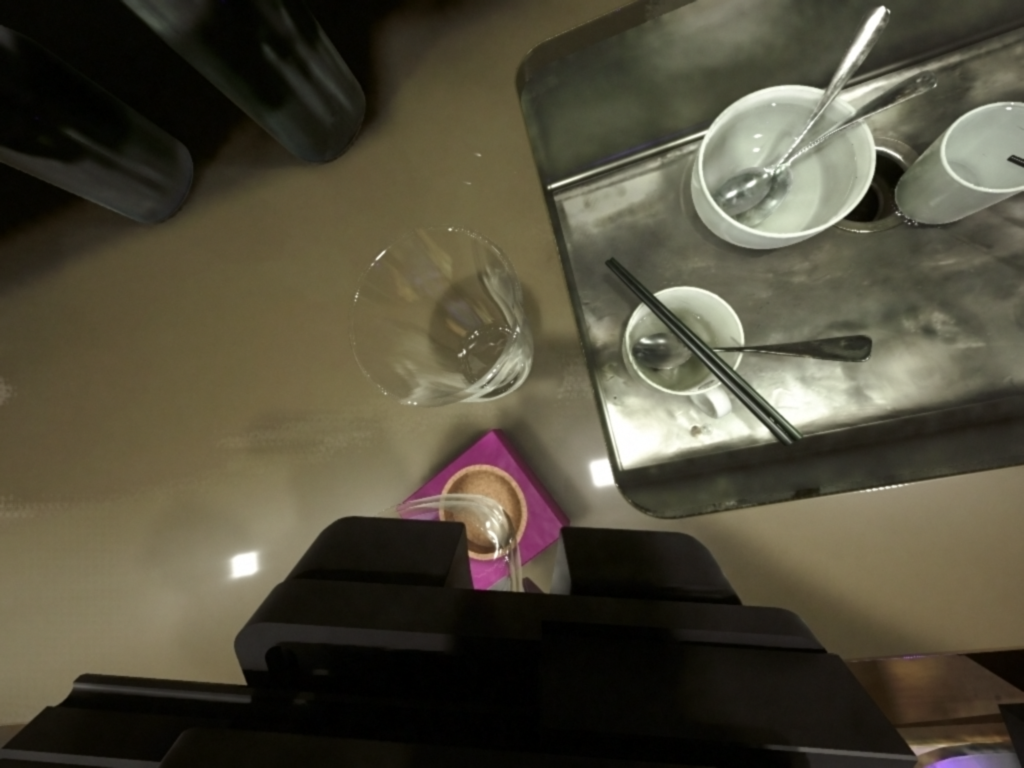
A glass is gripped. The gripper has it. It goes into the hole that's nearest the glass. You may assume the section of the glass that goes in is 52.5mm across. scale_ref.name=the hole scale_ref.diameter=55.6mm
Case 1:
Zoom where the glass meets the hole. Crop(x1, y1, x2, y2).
crop(370, 420, 560, 610)
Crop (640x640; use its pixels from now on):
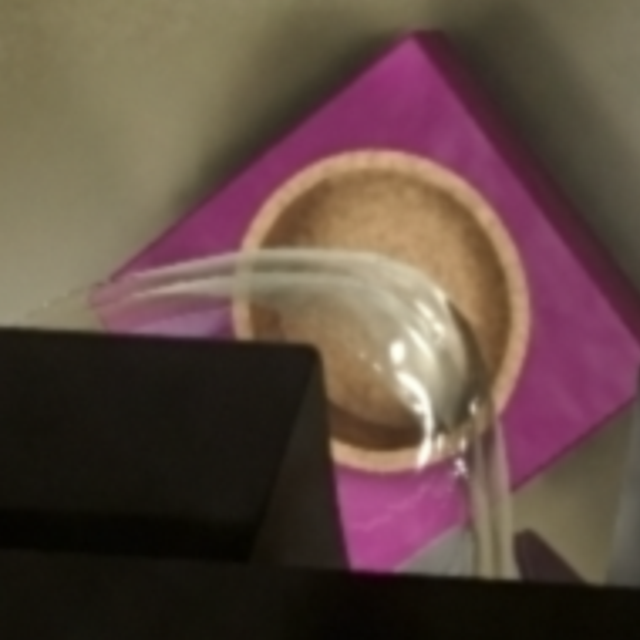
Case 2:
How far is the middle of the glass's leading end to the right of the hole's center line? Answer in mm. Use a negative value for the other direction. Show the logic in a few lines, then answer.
Leading end at [358, 379], hole at [376, 307]
Gap along the axis ≈ 30.8 mm
Pushed straight in, it lands at [407, 332]
Its miss has a component of 31.0 px to the right
Scale that way ≈ 4.76 px/mm
Offset = 31.0 / 4.76 = 6.5 mm
=> 6.5
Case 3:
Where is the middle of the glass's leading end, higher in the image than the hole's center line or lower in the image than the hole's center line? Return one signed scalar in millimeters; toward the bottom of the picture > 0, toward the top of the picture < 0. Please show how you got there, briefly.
Leading end at [358, 379], hole at [376, 307]
Gap along the axis ≈ 30.8 mm
Pushed straight in, it lands at [407, 332]
Its miss has a component of 22.6 px toward the bottom of the picture
Scale that way ≈ 5.13 px/mm
Offset = 22.6 / 5.13 = 4.4 mm
=> 4.4
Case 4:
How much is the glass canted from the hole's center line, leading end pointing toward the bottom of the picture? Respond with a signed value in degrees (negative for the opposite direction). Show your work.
Leading end at [358, 379]
10 mm back along its center line: [342, 401]
If it were straight, that would be at [339, 397]
The difference has a component of 3.2 px toward the bottom of the picture
At about 6.23 px/mm, that's 3.2 / 6.23 = 0.5 mm
Its tail end leans asin(0.5 / 10) = 3° that way, so its leading end points toward the top of the picture
=> -3
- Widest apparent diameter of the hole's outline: 285 px
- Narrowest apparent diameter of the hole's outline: 258 px
